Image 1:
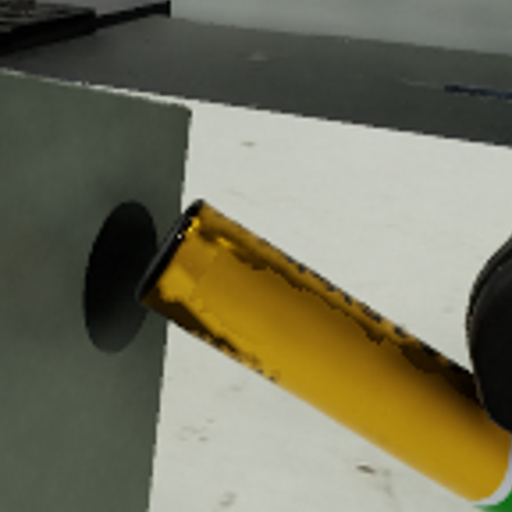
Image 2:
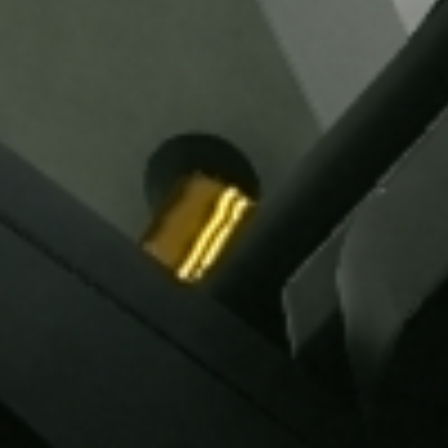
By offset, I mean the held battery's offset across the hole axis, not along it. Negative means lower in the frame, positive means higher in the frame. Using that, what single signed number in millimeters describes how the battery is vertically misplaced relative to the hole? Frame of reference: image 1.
+3 mm
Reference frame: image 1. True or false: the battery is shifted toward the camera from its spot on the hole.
False
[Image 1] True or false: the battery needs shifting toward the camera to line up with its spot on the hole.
True
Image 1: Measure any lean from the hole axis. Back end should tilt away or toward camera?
toward
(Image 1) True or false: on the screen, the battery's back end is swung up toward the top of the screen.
False
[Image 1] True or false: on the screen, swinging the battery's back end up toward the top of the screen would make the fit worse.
False
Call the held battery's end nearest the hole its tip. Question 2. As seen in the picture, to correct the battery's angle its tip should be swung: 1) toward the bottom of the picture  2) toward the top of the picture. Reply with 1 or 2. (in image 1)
1
